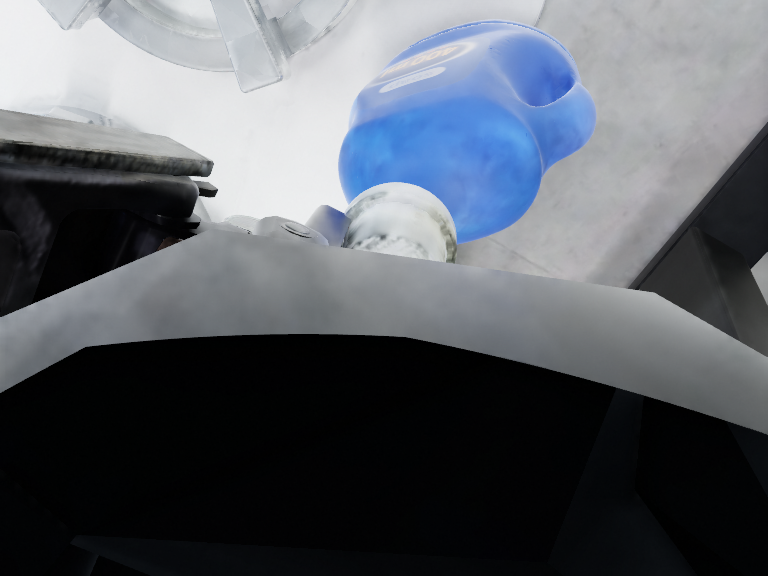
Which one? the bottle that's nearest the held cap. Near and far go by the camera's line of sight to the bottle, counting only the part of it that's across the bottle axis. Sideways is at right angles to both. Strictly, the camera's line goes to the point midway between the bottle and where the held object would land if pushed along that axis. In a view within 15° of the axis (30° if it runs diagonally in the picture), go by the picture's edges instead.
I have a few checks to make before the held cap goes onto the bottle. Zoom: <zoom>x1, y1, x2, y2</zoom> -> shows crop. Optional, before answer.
<zoom>340, 160, 520, 340</zoom>
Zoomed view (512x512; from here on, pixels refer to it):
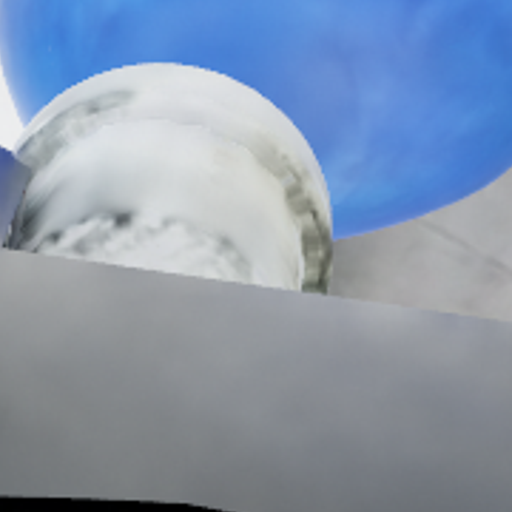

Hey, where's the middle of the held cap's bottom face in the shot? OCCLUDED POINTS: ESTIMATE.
(162,225)

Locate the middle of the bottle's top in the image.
(265,112)

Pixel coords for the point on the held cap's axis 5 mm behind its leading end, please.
(158,248)

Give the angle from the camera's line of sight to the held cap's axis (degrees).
20°

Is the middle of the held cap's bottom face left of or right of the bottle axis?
left

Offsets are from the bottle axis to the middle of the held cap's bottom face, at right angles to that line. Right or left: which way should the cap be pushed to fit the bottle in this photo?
It should be pushed to the right.

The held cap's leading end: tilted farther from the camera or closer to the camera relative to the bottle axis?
farther

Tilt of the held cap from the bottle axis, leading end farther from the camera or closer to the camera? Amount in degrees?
farther, 8°

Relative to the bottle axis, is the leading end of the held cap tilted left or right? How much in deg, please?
left, 5°

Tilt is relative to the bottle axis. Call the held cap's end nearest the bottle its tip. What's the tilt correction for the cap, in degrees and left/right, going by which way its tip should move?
5° right
